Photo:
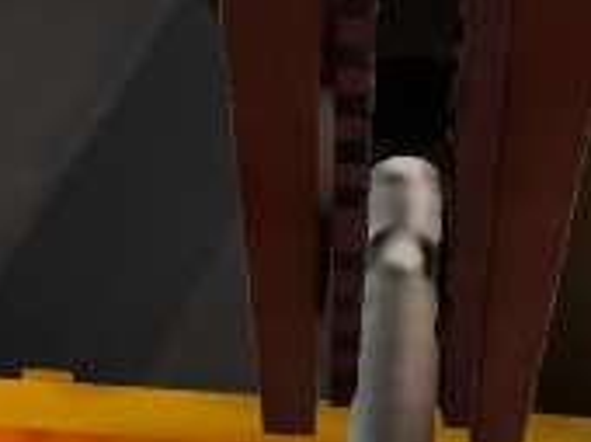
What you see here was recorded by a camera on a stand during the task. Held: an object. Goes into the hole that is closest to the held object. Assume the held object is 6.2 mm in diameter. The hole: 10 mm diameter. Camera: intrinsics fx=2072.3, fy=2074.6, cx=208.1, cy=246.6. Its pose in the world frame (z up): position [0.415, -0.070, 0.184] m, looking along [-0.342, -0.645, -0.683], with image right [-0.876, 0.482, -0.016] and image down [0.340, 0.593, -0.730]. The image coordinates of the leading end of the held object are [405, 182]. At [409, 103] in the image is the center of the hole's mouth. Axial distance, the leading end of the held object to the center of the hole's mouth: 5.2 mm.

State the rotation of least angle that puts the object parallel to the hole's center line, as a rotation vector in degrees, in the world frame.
[0, 0, 0]
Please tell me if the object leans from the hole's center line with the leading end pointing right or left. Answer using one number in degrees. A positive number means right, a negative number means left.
0
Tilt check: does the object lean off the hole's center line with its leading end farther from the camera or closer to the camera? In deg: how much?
0 degrees
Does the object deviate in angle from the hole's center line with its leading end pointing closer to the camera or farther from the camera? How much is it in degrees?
0 degrees
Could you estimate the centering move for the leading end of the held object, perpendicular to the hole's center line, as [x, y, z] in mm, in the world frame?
[0.0, 0.0, 4.2]
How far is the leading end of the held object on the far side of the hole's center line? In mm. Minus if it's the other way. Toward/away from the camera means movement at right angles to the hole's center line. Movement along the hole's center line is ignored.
+4.2
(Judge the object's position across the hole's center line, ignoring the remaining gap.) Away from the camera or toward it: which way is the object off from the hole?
away
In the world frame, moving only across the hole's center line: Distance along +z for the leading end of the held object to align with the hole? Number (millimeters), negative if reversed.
+4.2
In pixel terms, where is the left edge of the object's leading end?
[367, 180]
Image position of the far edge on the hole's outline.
[407, 149]
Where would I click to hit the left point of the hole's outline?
[348, 100]
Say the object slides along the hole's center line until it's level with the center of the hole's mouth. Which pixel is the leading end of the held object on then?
[407, 142]
